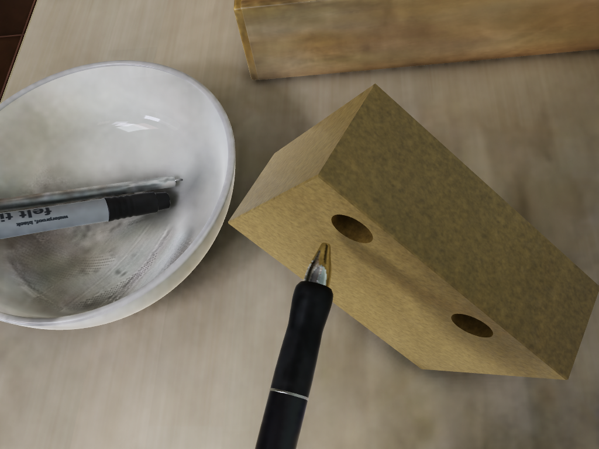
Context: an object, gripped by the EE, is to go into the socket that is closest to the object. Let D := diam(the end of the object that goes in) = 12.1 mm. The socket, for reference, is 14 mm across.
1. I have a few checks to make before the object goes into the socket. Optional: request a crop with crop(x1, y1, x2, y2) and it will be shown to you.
crop(210, 200, 430, 420)
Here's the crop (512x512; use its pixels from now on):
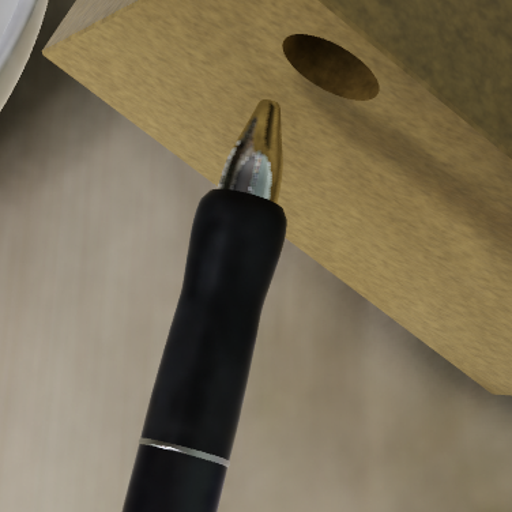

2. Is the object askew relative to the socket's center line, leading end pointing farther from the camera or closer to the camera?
Closer

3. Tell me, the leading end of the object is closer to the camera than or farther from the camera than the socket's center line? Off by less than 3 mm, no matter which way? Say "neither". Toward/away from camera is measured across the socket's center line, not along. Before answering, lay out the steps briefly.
Leading end at (270, 102), socket at (330, 67)
Gap along the axis ≈ 5.3 mm
Pushed straight in, it lands at (288, 71)
Its miss has a component of 24.2 px farther from the camera
Scale that way ≈ 3.12 px/mm
Offset = 24.2 / 3.12 = 7.8 mm
Final answer: Farther

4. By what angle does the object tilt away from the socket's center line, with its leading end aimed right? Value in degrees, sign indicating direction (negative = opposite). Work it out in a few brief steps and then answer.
Leading end at (270, 102)
50 mm back along its center line: (177, 481)
If it were straight, that would be at (75, 435)
The difference has a component of 111.7 px right
At about 8.29 px/mm, that's 111.7 / 8.29 = 13.5 mm
Its rear end leans asin(13.5 / 50) = 16° that way, so its leading end points left
Final answer: -16
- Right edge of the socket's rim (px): (377, 95)
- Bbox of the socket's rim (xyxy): [282, 34, 379, 100]
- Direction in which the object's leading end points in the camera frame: [0.24, -0.92, 0.32]
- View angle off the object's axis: 73 degrees
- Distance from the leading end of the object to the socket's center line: 9.0 mm
